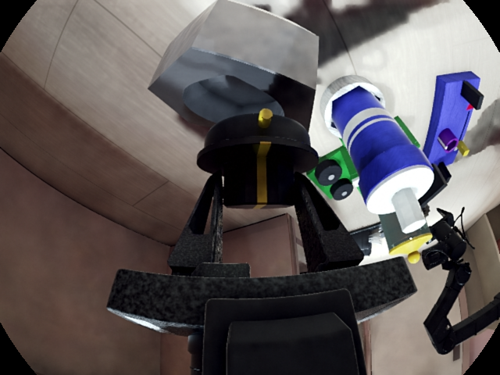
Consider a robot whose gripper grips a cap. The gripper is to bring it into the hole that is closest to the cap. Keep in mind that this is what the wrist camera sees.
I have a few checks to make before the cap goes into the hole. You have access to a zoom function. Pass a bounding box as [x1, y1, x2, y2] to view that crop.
[140, 0, 430, 290]
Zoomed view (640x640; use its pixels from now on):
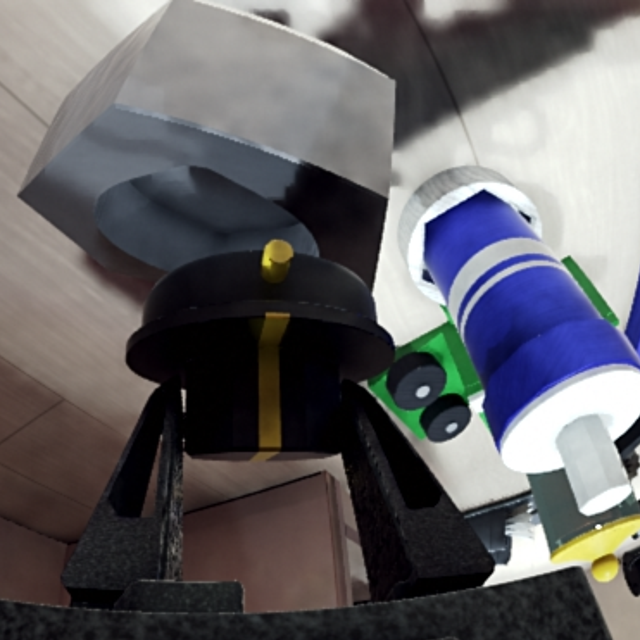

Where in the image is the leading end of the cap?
[259, 305]

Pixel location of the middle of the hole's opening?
[203, 241]

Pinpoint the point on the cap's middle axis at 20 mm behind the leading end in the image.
[260, 368]

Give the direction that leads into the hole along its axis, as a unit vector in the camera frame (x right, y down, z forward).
[0.20, -0.98, 0.07]

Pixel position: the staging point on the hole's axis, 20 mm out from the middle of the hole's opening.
[190, 293]

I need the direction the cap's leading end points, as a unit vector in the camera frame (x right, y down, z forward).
[0.00, -0.99, 0.16]

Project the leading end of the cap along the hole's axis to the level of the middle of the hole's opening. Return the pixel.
[273, 239]

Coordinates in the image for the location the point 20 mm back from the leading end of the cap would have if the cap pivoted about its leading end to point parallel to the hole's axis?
[246, 368]

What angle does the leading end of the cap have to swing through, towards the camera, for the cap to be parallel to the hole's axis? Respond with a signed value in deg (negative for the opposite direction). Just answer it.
+7

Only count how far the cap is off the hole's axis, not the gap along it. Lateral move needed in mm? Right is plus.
-22 mm

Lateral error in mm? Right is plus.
22 mm

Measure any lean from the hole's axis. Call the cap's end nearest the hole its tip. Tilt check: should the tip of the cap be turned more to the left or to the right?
right

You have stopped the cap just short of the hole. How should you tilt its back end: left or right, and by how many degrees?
Left, 11°

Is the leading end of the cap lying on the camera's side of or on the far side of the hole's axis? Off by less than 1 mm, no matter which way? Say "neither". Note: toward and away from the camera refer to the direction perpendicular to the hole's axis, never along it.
camera's side

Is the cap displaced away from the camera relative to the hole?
No

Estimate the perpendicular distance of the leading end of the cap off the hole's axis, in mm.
26
